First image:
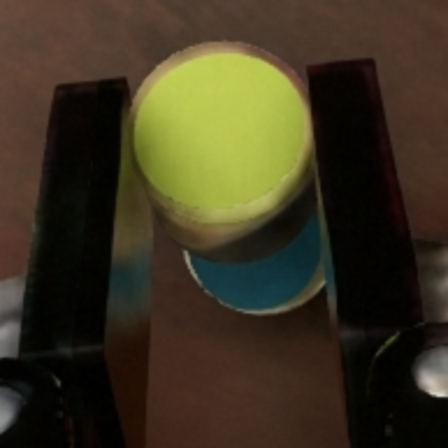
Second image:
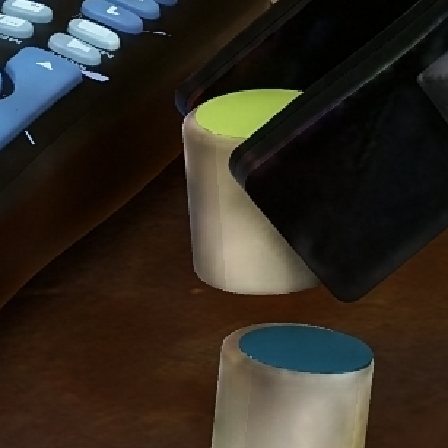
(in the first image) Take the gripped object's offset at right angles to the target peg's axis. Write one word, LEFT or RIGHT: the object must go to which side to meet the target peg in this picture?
RIGHT

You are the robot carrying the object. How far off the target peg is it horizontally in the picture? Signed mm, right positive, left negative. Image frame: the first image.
-2.4 mm

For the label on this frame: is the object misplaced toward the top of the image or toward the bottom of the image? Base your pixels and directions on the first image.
Top

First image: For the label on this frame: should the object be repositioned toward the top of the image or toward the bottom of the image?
Bottom

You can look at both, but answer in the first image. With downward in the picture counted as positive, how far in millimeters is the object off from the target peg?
-4.7 mm

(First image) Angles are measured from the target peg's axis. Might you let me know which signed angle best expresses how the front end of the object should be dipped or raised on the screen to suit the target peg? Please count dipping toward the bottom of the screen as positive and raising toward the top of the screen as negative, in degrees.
-10°

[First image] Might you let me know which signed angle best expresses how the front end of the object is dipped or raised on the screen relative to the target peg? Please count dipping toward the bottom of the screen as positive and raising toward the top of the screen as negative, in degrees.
+10°

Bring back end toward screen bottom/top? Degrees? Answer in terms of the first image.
Toward screen bottom, 10°
